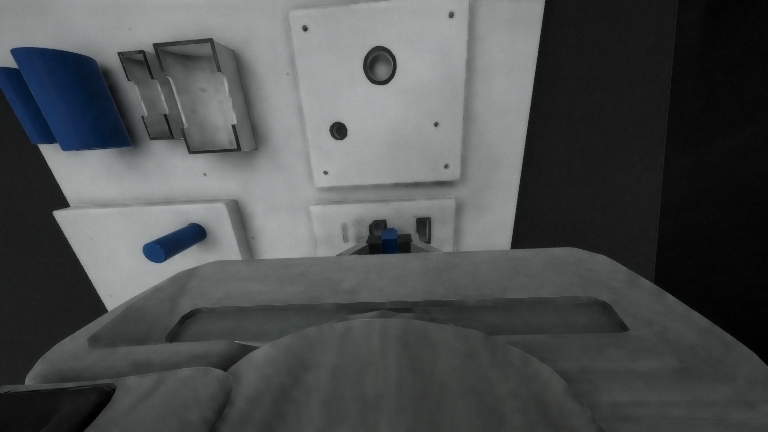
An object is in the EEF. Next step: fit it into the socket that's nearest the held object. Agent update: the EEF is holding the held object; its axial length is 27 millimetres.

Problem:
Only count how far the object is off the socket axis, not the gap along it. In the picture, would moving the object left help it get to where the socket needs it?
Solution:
Yes

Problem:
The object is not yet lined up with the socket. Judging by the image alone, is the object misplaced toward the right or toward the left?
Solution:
Toward the right

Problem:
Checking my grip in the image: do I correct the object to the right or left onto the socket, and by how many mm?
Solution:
Left, 10 mm
